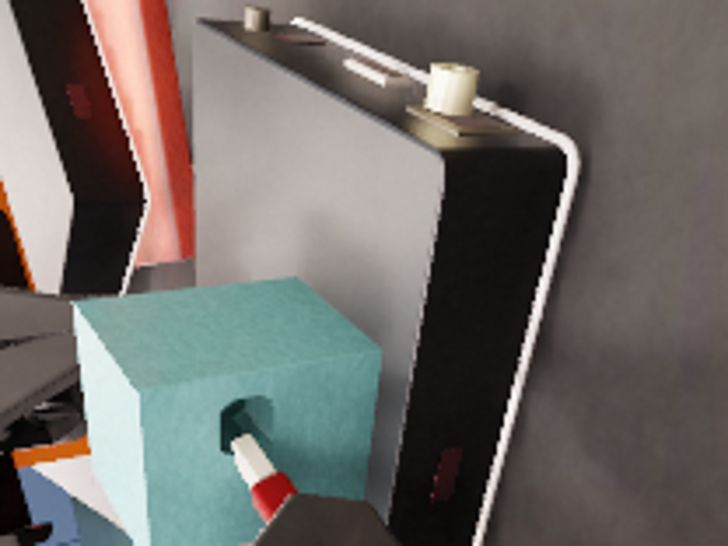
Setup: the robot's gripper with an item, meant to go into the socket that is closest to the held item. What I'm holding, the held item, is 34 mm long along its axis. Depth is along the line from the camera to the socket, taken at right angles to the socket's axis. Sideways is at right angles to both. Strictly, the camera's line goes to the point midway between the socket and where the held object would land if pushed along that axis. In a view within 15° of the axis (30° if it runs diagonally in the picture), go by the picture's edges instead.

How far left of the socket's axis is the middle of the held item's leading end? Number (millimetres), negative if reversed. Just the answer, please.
3.4
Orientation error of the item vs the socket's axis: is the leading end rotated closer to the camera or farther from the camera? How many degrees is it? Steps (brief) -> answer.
If it were straight, the item would be seen about 41° from end-on
It's seen about 50° from end-on
Its back end leans 50 - 41 = 9° farther from the camera, so its leading end points closer to the camera
So: Closer, 9°
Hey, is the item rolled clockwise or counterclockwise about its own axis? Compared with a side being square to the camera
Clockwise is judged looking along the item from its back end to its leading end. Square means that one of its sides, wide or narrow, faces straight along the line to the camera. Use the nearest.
Clockwise
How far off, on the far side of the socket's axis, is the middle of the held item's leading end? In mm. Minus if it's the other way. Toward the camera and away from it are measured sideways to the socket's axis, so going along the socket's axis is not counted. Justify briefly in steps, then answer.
Leading end at (243, 451), socket at (247, 426)
Gap along the axis ≈ 1.2 mm
Pushed straight in, it lands at (240, 447)
Its miss has a component of 12.6 px farther from the camera
Scale that way ≈ 4.31 px/mm
Offset = 12.6 / 4.31 = 2.9 mm
So: 2.9
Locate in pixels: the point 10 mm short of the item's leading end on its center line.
(268, 487)
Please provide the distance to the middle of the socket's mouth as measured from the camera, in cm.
15.4 cm
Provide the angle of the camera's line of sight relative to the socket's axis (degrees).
39°
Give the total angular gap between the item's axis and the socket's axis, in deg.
10°
